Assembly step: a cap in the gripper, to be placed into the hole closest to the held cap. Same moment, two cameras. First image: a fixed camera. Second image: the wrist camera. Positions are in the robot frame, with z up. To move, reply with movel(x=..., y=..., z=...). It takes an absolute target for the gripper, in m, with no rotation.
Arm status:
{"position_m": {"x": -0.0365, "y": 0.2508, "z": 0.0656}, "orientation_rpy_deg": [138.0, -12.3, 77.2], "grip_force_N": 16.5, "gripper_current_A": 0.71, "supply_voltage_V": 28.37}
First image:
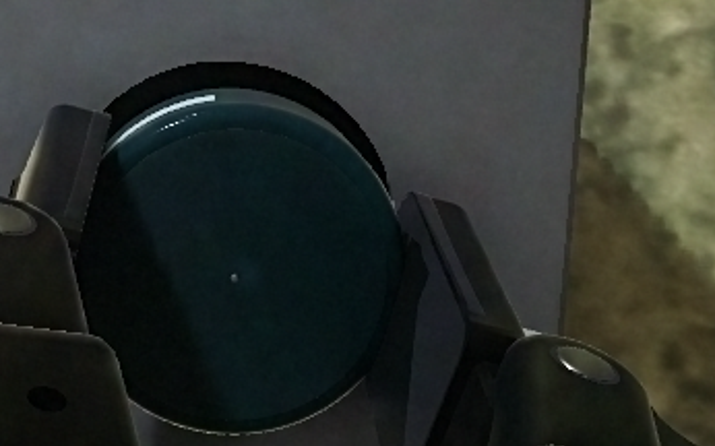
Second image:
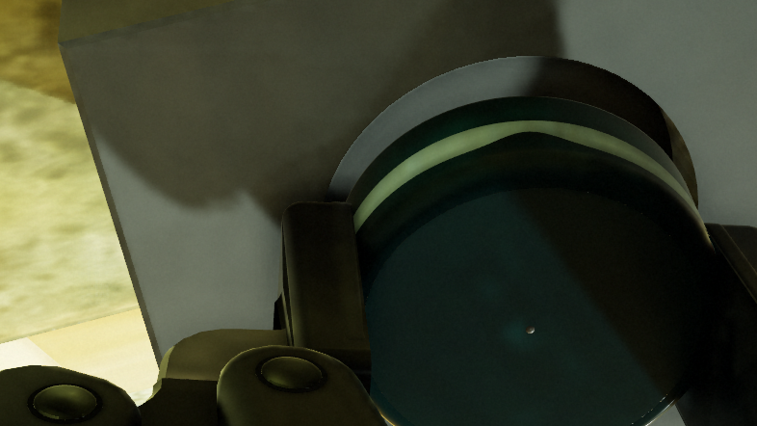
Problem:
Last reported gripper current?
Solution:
0.71 A
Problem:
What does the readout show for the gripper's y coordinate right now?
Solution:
0.2508 m
